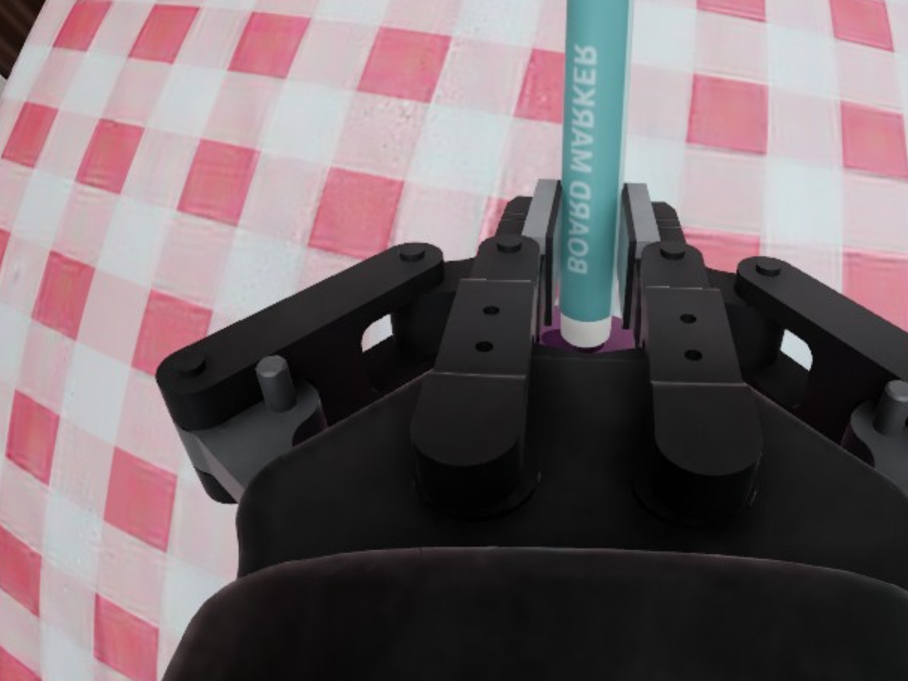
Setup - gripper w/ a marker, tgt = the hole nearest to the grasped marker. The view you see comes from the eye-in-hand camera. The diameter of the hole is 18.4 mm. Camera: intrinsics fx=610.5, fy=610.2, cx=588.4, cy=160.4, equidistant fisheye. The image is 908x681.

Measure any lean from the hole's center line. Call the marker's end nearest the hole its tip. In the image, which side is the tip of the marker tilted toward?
Right
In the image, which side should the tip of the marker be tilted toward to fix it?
Left
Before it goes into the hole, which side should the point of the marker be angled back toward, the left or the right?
It should be angled back toward the left.
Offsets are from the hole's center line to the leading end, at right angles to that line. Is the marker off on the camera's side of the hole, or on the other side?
the camera's side
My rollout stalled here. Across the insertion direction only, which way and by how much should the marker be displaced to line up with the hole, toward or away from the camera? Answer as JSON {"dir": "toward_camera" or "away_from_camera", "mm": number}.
{"dir": "away_from_camera", "mm": 2.6}
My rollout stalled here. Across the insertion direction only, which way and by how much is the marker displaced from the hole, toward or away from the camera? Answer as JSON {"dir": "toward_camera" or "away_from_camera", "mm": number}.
{"dir": "toward_camera", "mm": 2.6}
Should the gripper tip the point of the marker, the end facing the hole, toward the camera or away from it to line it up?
Toward the camera
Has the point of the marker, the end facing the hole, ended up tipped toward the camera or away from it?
Away from it
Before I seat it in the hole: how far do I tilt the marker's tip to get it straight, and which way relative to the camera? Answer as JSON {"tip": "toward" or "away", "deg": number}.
{"tip": "toward", "deg": 14}
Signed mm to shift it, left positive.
3.5 mm
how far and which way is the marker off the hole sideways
3.5 mm right
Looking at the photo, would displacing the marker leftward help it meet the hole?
Yes
